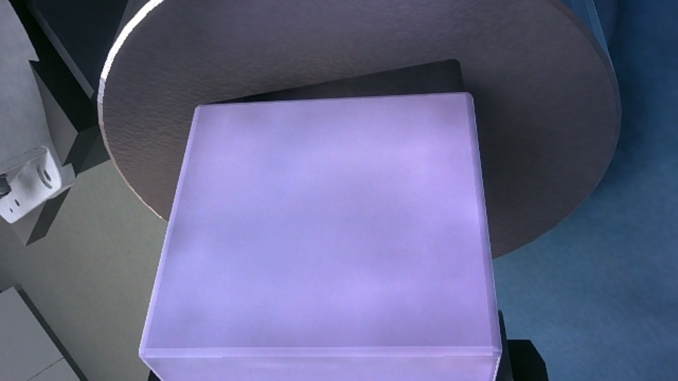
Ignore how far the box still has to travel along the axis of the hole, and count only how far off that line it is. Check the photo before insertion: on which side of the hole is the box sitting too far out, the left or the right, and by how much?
The left, 2.4 mm
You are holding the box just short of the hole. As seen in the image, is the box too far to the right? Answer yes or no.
No
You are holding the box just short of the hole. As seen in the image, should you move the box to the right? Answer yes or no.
Yes
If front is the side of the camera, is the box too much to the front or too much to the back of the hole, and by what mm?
Too much to the front, 3.9 mm.
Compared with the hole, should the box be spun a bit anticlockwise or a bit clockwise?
anticlockwise
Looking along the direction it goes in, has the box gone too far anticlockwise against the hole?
No
